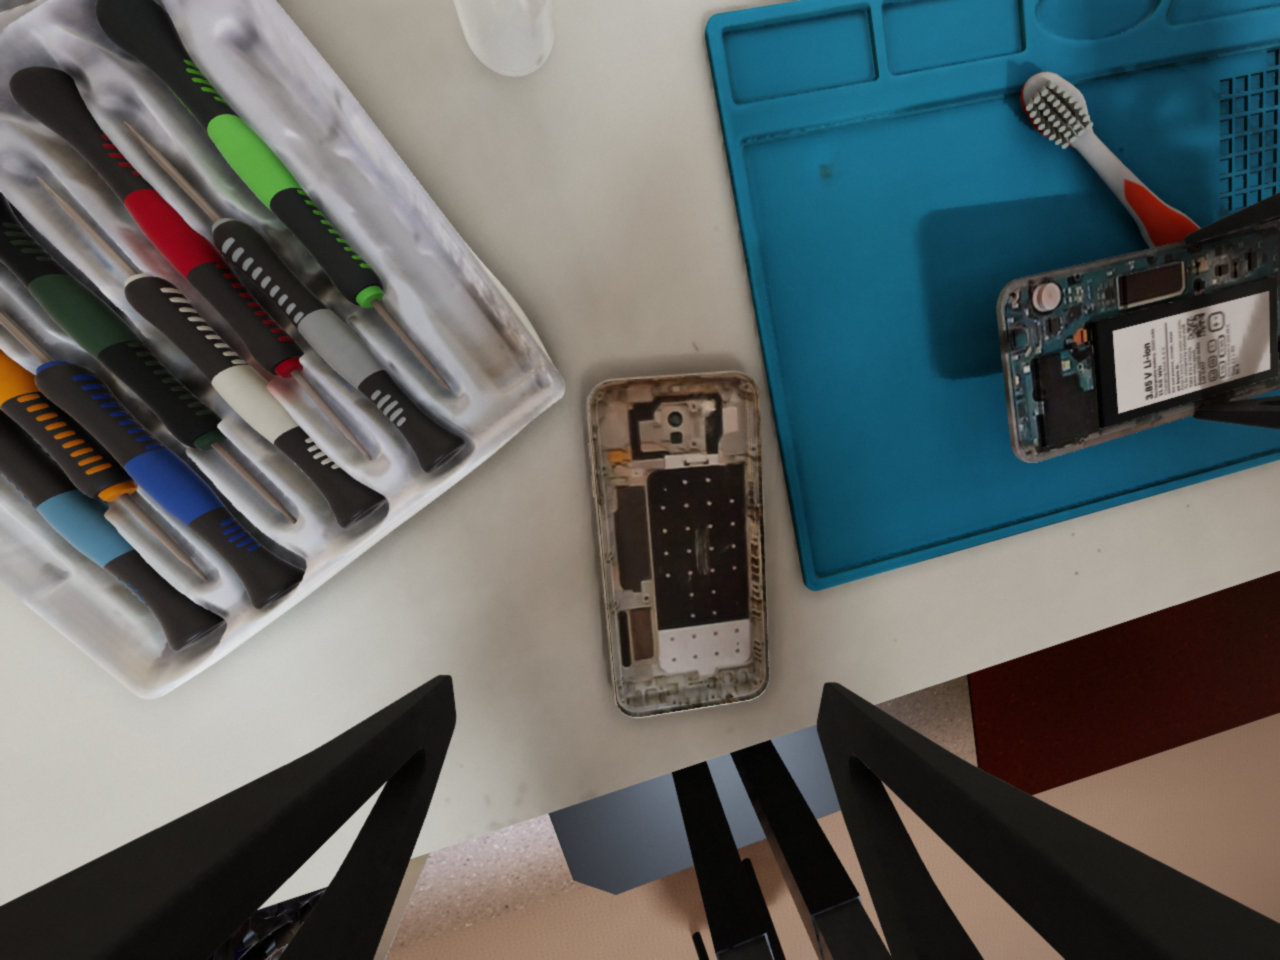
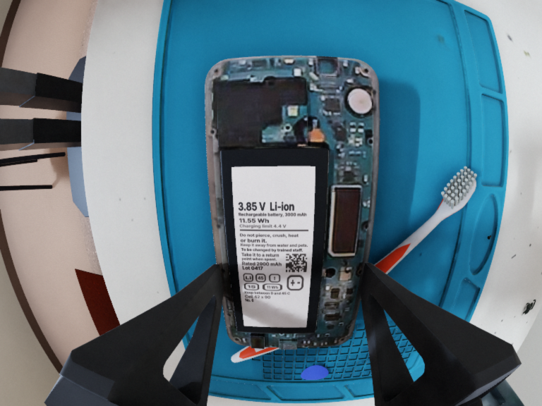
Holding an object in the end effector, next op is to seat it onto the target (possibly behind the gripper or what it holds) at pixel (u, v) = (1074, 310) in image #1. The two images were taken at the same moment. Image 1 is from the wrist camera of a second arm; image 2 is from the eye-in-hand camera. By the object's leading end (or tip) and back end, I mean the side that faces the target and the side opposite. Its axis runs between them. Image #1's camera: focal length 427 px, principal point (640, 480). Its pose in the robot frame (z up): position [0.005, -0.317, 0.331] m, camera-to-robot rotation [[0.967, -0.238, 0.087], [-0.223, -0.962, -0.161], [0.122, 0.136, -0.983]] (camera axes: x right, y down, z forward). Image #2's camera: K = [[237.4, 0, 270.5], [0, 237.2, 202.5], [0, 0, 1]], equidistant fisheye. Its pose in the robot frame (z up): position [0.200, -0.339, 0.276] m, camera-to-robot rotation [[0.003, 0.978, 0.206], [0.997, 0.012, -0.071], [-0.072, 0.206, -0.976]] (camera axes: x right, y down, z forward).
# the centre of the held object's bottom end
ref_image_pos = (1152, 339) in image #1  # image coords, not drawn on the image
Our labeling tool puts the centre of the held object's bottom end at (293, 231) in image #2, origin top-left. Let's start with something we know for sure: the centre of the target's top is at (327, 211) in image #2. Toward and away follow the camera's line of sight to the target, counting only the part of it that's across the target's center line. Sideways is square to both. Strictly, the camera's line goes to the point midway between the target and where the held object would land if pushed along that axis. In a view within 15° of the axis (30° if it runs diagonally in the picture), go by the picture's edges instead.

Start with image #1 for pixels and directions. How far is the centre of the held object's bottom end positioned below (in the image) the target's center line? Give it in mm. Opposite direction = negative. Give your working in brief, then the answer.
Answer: Leading end at (1152, 339), target at (1074, 310)
Gap along the axis ≈ 24.6 mm
Pushed straight on, it lands at (1082, 349)
Its miss has a component of 40.9 px down in the image
Scale that way ≈ 2.26 px/mm
Offset = 40.9 / 2.26 = 18.1 mm
Answer: 18.1

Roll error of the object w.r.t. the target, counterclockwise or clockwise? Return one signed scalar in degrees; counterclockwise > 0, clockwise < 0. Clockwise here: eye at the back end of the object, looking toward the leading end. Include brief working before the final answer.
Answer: Across its leading end, its midline runs from (1147, 249) to (1157, 424)
Matched to the target, that would run from (1148, 249) to (1156, 424)
So it's rolled about 1° counterclockwise
Answer: 1

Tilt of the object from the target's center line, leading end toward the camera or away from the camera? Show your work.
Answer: If it were straight, the object would be seen about 57° from end-on
It's seen about 60° from end-on
Its back end leans 60 - 57 = 3° away from the camera, so its leading end points toward the camera
Answer: Toward

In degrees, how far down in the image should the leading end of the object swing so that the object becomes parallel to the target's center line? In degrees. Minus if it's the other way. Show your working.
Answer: Leading end at (1152, 339)
10 mm back along its center line: (1188, 333)
If it were straight, that would be at (1187, 334)
The difference has a component of 0.5 px up in the image
At about 2.72 px/mm, that's 0.5 / 2.72 = 0.2 mm
Its back end leans asin(0.2 / 10) = 1° that way, so its leading end points down in the image
Answer: -1

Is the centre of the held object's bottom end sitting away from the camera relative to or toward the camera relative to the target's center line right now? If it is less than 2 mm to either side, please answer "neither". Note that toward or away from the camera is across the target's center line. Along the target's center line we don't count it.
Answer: Away

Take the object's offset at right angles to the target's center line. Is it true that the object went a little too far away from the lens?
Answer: Yes
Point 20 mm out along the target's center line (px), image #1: (1130, 297)
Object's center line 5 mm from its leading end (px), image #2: (293, 236)
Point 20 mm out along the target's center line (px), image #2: (334, 221)
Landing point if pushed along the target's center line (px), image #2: (292, 216)
